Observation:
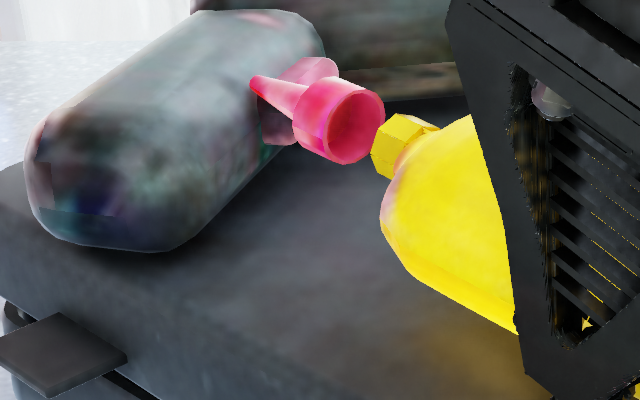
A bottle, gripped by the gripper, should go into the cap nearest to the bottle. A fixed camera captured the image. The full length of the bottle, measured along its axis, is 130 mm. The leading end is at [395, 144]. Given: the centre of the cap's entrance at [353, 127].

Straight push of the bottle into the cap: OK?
Yes. It's lined up and straight, so guide it straight in.
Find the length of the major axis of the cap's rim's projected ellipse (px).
70 px
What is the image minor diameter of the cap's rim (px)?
49 px
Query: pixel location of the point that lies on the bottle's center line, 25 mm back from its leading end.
[472, 181]
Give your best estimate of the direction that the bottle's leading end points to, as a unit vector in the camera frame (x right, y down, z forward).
[-0.63, -0.35, 0.69]
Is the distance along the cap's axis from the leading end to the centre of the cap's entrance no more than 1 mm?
No
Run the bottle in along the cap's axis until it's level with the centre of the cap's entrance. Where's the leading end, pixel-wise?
[354, 124]
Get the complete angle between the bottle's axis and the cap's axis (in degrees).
1°
